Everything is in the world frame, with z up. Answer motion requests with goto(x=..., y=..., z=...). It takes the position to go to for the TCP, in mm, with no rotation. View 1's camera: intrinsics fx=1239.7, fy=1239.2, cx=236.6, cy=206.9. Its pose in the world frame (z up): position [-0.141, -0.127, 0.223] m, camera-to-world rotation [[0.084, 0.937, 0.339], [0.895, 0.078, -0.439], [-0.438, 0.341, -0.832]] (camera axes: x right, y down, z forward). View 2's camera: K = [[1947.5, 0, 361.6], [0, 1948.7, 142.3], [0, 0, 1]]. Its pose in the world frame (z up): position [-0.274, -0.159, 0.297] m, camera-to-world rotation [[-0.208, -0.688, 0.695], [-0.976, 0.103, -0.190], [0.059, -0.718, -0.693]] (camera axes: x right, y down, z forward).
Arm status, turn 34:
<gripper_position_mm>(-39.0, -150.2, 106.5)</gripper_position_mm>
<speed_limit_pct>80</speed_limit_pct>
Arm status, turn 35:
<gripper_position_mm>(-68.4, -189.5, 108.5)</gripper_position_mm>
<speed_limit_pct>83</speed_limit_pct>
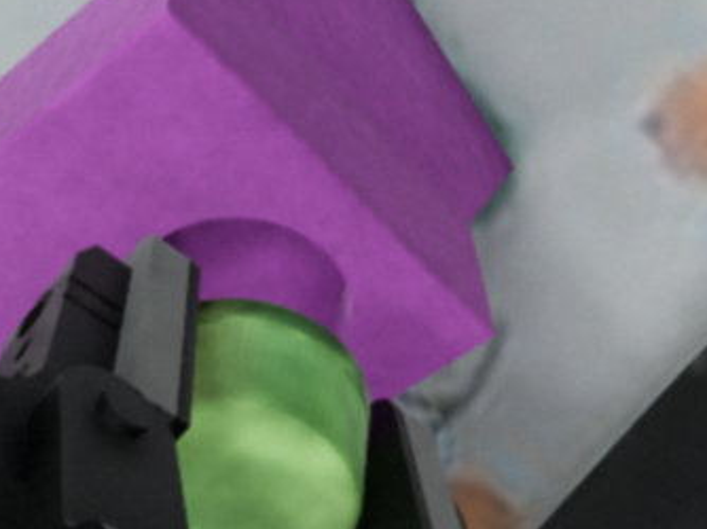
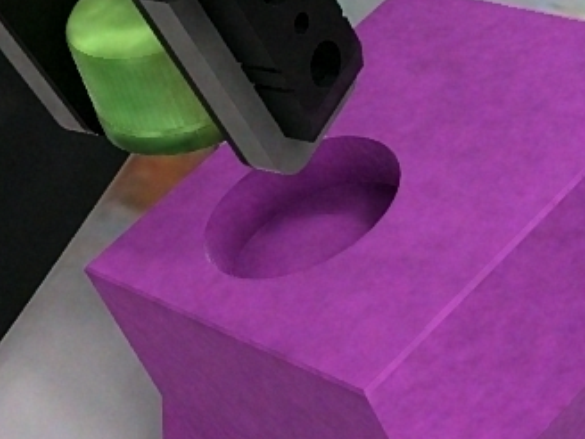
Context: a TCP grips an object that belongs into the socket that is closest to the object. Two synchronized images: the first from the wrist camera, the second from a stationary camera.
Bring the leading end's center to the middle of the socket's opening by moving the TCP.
goto(x=-63.6, y=-206.1, z=77.4)

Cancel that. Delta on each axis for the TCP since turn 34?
(-29.4, -39.3, 2.0)

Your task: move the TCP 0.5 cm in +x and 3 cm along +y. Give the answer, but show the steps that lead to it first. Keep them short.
Now at (-68.4, -189.5, 108.5)
Move by (5.0, 30.0, 0.0)
x: -68.4 + 5.0 = -63.4
y: -189.5 + 30.0 = -159.5
z: 108.5 + 0.0 = 108.5
Final answer: goto(x=-63.4, y=-159.5, z=108.5)
